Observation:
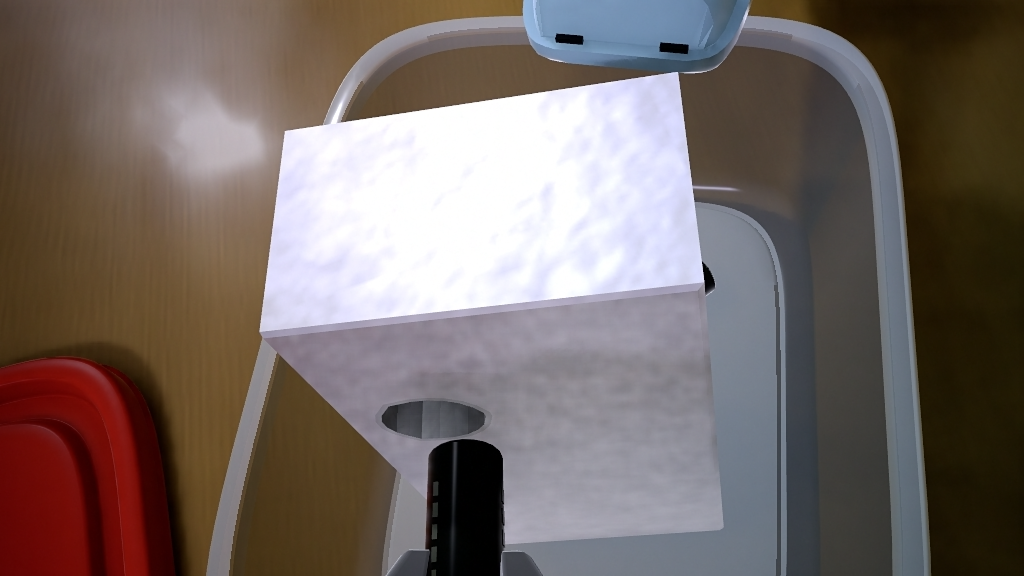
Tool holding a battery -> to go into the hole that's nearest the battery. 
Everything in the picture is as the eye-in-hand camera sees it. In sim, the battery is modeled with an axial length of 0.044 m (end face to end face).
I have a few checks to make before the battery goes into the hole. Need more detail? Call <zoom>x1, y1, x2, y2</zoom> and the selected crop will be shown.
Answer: <zoom>350, 276, 650, 576</zoom>
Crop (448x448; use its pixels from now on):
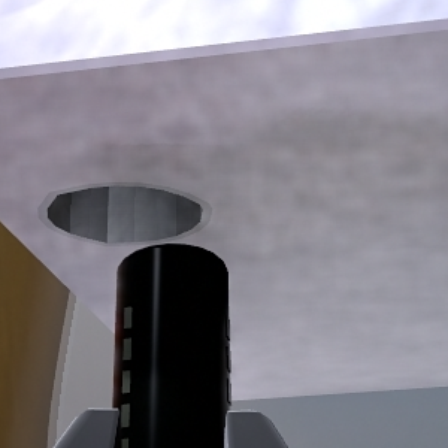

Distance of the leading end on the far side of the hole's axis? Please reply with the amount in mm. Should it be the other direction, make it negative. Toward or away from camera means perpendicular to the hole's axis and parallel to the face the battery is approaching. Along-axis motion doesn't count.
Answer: -5

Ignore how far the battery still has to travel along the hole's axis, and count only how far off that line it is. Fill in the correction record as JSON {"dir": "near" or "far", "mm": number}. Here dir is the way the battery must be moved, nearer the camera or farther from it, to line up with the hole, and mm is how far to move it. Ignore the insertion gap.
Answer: {"dir": "far", "mm": 5}

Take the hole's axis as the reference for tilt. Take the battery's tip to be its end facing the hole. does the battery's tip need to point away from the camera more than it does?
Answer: no

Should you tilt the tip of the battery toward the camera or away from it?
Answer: toward
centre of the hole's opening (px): [123, 215]
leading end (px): [172, 256]
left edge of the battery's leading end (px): [118, 256]
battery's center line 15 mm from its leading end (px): [171, 409]
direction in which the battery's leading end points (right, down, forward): [-0.02, -0.77, 0.63]
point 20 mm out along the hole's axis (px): [117, 423]
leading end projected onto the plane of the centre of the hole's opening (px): [173, 198]
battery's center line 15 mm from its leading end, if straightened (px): [170, 420]
